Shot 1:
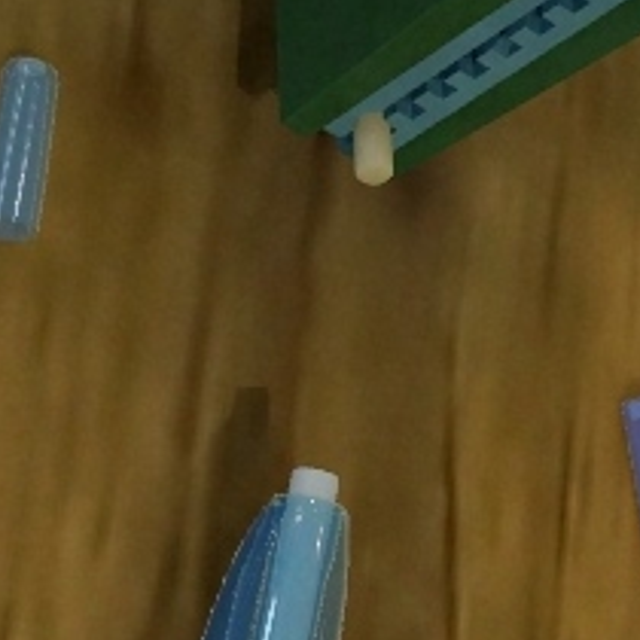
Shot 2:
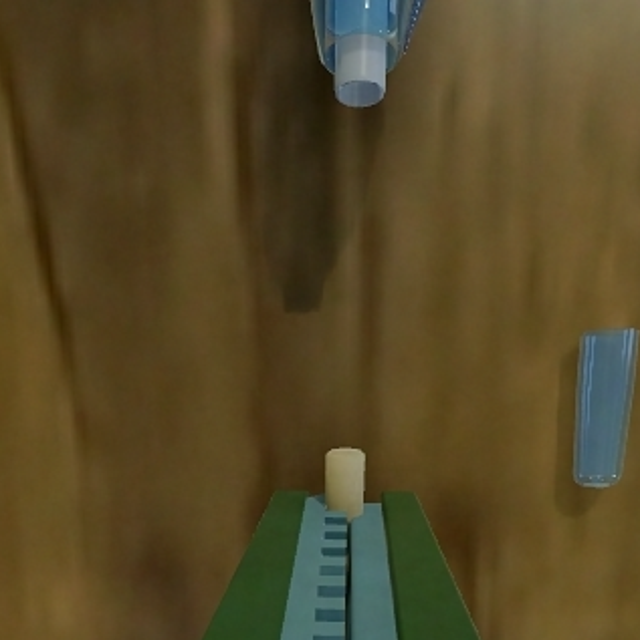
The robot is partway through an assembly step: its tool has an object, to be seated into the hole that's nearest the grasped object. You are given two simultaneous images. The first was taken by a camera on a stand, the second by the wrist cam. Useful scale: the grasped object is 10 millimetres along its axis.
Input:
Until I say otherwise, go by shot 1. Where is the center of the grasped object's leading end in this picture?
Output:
(374, 175)
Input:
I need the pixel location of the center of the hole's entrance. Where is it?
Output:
(315, 475)
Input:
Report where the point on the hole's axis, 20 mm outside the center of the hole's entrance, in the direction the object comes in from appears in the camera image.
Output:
(355, 267)
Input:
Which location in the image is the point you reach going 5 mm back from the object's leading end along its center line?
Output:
(371, 131)
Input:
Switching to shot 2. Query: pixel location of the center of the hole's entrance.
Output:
(359, 93)
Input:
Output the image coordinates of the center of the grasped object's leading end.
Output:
(345, 451)
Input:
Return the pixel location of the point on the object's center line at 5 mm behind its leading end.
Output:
(344, 504)
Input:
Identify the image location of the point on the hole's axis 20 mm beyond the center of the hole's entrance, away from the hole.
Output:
(356, 339)
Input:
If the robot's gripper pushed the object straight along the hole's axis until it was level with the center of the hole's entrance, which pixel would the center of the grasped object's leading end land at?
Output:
(350, 99)
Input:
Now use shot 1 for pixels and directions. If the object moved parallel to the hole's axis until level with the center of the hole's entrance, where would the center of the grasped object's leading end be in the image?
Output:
(316, 478)
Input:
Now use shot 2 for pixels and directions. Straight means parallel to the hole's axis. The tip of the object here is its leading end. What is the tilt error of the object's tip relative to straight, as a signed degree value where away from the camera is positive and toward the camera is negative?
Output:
-19°
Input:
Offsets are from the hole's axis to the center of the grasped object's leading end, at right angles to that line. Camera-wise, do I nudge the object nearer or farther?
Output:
nearer
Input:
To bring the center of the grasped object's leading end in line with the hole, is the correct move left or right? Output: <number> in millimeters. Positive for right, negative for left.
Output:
0.8
